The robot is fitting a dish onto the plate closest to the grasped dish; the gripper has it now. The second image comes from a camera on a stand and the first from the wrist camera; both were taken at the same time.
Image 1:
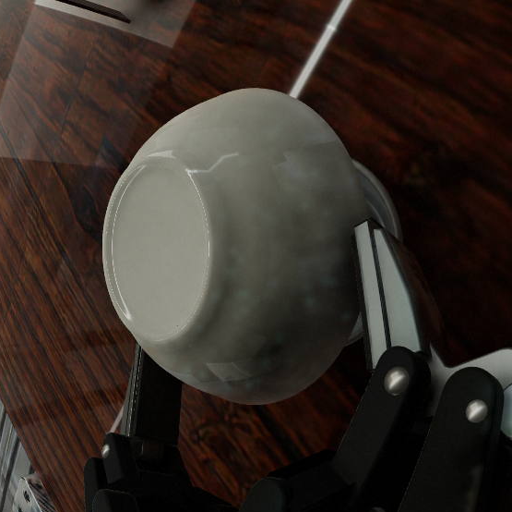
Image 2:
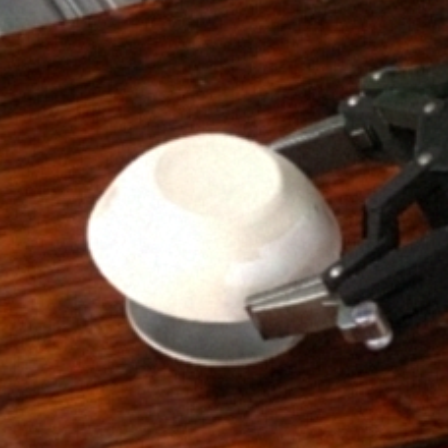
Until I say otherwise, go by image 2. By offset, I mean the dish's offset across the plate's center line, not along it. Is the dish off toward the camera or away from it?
toward
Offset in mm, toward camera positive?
4 mm
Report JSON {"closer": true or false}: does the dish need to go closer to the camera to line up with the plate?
{"closer": false}
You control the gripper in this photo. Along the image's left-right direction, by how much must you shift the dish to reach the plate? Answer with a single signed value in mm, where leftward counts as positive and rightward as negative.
-3 mm
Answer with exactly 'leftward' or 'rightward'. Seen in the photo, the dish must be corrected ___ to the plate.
rightward
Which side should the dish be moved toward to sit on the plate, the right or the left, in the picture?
right
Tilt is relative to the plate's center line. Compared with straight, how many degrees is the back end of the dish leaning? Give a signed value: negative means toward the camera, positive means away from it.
-2.7°
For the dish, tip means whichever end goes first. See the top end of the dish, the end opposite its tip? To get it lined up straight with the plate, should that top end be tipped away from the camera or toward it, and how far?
Away from the camera, 2.7 degrees.
